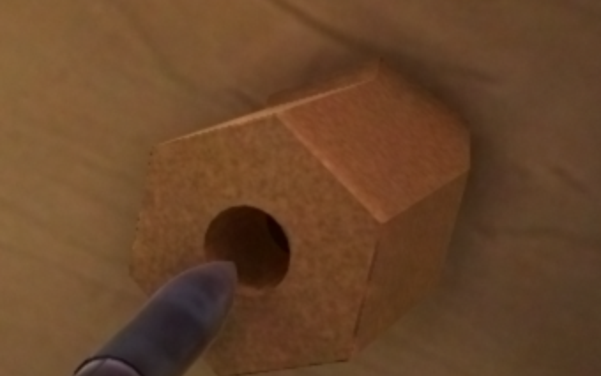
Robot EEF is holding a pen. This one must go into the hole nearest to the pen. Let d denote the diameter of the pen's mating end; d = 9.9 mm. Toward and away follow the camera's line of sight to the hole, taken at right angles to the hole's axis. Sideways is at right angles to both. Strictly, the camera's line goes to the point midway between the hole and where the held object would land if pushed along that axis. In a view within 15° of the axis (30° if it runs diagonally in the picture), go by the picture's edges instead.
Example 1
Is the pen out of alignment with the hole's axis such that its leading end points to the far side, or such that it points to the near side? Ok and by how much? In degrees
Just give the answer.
7° to the far side

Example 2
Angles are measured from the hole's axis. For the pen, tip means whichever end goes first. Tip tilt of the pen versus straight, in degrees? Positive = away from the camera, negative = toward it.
+7°

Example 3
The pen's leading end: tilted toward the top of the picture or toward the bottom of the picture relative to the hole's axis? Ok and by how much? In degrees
7° up

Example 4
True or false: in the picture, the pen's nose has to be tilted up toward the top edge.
False

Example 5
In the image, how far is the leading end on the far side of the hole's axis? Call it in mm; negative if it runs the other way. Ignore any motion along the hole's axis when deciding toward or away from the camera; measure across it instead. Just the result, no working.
+2.0

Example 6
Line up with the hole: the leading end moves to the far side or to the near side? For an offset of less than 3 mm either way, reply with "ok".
ok

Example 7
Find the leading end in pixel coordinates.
[231, 265]

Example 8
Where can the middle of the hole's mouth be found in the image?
[246, 250]

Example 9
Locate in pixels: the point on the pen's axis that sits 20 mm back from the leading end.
[191, 309]

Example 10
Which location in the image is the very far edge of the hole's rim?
[210, 270]

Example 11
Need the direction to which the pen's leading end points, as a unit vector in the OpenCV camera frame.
[0.42, -0.22, 0.88]

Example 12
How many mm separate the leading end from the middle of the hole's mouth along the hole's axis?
2.4 mm

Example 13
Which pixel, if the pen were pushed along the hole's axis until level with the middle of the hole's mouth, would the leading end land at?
[238, 262]

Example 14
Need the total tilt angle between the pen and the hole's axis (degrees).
10
